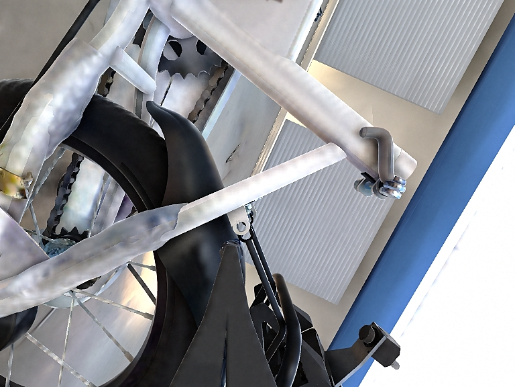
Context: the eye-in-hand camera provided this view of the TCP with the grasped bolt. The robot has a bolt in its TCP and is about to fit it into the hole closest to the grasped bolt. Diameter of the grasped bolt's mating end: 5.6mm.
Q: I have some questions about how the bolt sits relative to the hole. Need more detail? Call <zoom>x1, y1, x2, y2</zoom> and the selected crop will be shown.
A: <zoom>190, 190, 290, 290</zoom>
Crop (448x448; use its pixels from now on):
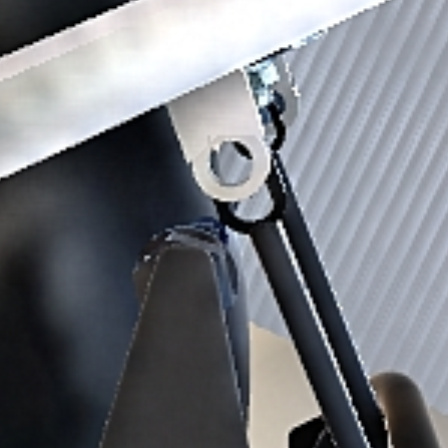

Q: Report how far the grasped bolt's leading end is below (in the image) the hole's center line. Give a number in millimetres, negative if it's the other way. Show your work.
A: Leading end at [206, 238], hole at [230, 163]
Gap along the axis ≈ 27.1 mm
Pushed straight in, it lands at [229, 190]
Its miss has a component of 26.2 px toward the bottom of the picture
Scale that way ≈ 6.32 px/mm
Offset = 26.2 / 6.32 = 4.1 mm
So: 4.1

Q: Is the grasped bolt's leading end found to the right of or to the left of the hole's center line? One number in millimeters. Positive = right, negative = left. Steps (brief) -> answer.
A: Leading end at [206, 238], hole at [230, 163]
Gap along the axis ≈ 27.1 mm
Pushed straight in, it lands at [229, 190]
Its miss has a component of 1.2 px left
Scale that way ≈ 6.37 px/mm
Offset = 1.2 / 6.37 = 0.2 mm
So: -0.2
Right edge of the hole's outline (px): [253, 164]
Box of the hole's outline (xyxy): [207, 141, 253, 186]
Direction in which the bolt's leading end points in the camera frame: [0.04, -0.05, 1.00]
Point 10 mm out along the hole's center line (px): [222, 178]
